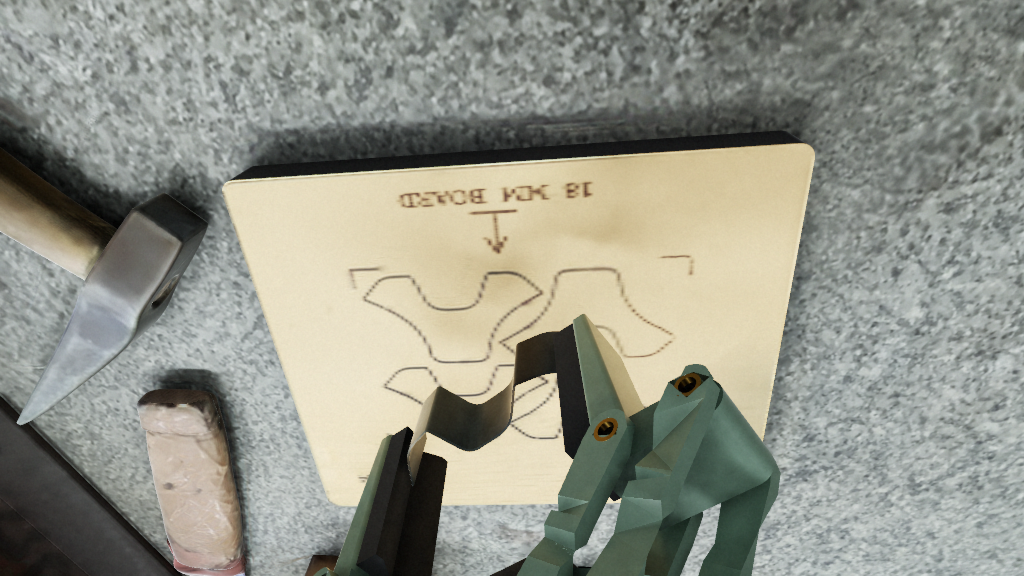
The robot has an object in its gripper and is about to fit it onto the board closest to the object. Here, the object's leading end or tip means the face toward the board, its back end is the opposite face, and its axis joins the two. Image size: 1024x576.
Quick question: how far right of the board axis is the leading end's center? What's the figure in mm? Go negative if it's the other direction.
-12.1
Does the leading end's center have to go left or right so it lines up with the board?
Right
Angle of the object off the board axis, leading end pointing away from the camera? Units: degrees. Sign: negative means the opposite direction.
3
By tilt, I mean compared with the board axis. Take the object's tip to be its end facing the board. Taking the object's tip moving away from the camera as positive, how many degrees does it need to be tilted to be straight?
-3°
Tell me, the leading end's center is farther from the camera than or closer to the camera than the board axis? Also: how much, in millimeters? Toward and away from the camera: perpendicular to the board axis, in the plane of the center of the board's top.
15.1 mm closer
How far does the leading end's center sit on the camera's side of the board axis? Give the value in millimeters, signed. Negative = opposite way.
15.1
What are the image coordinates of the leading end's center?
(488, 379)
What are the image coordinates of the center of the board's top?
(522, 363)
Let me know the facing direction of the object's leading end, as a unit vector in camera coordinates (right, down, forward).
[0.05, -0.43, 0.90]
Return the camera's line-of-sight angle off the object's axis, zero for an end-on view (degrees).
35
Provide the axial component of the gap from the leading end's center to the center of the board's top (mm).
31.0
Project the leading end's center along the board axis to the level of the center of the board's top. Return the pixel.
(494, 330)
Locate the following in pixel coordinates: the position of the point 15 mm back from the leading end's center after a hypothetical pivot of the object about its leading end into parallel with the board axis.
(483, 408)
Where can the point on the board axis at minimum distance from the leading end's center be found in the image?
(519, 416)
